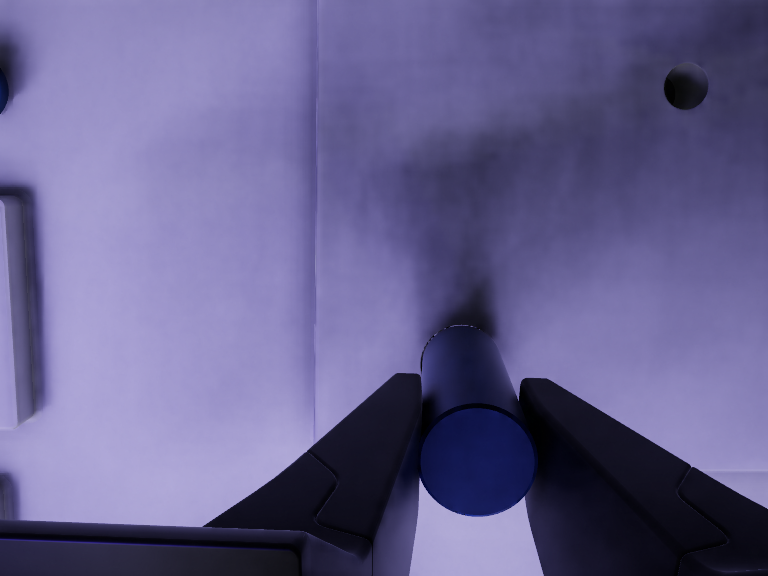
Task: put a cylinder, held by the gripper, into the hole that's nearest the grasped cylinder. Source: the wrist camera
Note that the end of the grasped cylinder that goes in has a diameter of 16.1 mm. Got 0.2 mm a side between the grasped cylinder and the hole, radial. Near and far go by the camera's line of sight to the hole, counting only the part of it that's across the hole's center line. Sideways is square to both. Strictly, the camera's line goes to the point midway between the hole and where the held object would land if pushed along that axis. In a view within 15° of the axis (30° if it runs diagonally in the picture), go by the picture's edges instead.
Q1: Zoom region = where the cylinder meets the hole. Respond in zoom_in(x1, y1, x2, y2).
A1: zoom_in(320, 220, 580, 480)
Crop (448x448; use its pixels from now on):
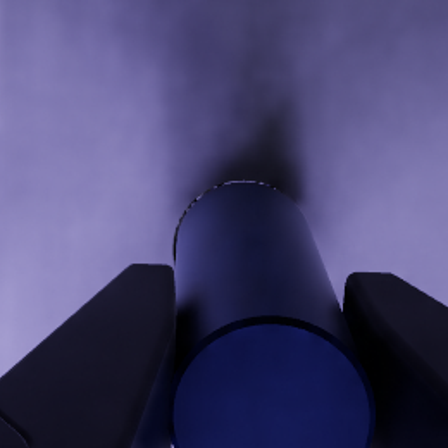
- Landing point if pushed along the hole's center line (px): (237, 236)
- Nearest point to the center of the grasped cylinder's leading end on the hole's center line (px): (248, 258)

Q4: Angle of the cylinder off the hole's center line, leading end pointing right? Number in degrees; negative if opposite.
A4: 6

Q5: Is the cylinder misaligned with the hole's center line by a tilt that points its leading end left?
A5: No
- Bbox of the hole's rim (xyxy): [173, 182, 308, 313]
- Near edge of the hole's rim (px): (206, 191)
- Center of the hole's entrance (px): (241, 248)

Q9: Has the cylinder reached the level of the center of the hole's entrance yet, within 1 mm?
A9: No

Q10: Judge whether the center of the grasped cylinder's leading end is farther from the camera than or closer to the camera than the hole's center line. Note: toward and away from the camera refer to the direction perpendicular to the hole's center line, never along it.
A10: Closer
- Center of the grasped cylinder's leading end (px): (243, 246)
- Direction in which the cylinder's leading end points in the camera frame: [0.07, -0.16, 0.99]
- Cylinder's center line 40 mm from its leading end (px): (264, 372)
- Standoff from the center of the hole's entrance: 5 mm
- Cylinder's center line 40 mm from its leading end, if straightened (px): (320, 370)
